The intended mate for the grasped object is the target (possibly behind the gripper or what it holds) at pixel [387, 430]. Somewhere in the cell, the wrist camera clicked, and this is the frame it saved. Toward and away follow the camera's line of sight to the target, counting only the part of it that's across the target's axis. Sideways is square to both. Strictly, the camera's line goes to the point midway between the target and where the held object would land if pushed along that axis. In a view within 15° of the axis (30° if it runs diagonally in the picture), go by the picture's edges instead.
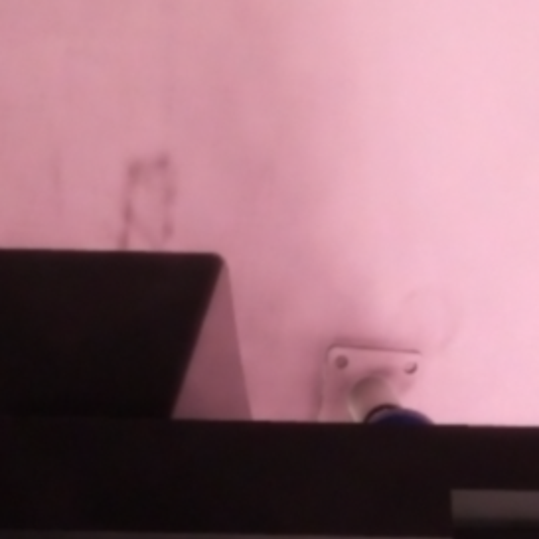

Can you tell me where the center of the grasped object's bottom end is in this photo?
[400, 454]

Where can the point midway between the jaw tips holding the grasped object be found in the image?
[396, 460]

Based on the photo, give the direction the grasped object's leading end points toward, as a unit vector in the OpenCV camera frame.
[0.00, 0.06, 1.00]

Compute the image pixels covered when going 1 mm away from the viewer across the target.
6.0

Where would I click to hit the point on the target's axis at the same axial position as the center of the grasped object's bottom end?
[398, 453]

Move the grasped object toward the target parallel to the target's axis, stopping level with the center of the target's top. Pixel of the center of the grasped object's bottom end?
[388, 432]

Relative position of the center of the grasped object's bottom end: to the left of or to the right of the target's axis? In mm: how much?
Right, 0.1 mm

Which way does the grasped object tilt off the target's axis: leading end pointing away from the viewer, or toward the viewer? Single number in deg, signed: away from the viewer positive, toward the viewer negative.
8.0

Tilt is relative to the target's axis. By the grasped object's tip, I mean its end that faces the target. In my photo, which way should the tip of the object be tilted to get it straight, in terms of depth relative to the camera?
Toward the camera

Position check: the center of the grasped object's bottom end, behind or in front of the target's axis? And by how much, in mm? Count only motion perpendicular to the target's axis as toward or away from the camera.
Behind, 0.3 mm
